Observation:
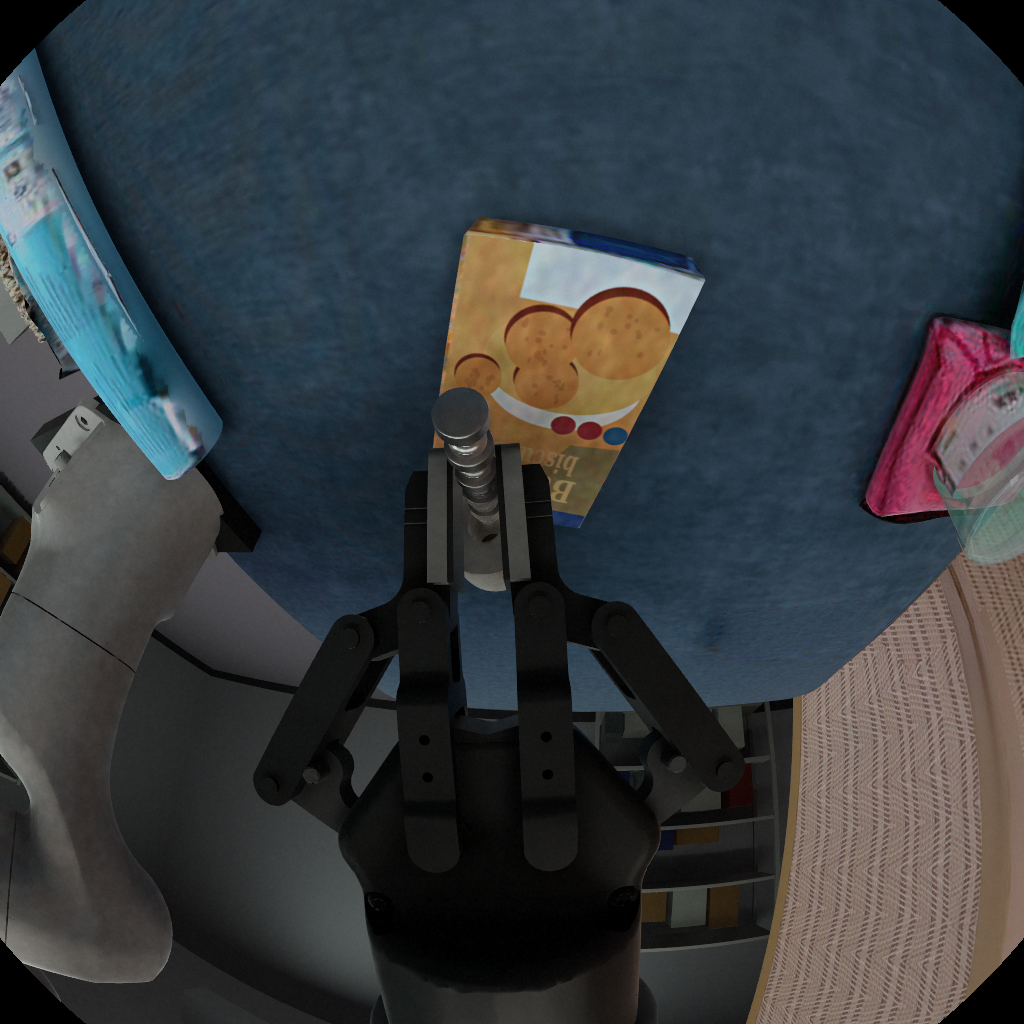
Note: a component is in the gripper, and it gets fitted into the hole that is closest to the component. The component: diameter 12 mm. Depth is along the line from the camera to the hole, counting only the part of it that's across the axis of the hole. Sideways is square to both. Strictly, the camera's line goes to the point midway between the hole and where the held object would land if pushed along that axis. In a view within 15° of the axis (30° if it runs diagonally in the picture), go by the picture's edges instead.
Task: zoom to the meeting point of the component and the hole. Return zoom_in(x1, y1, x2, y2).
zoom_in(440, 440, 550, 550)
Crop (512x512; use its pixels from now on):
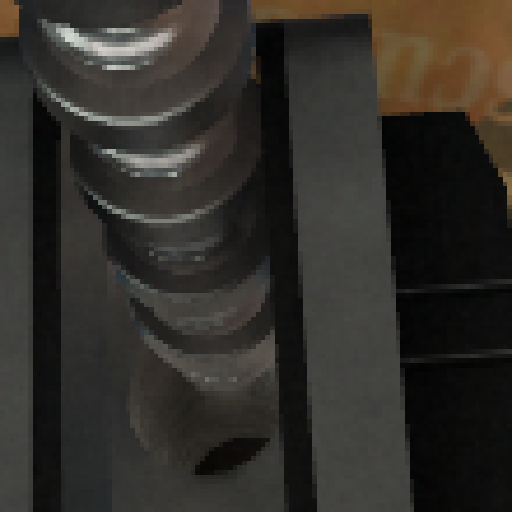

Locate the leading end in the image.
[224, 338]

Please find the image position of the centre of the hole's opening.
[205, 398]

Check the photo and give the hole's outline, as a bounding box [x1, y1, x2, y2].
[128, 323, 283, 474]

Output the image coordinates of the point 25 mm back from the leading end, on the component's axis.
[198, 246]

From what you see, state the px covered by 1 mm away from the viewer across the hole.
11.2

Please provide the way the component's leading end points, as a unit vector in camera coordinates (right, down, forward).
[0.02, 0.25, 0.97]

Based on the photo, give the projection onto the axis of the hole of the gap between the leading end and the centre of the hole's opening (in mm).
14.1

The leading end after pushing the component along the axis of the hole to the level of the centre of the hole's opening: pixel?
[243, 387]

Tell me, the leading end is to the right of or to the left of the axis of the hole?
right

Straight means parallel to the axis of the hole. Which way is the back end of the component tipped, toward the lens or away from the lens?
Toward the lens
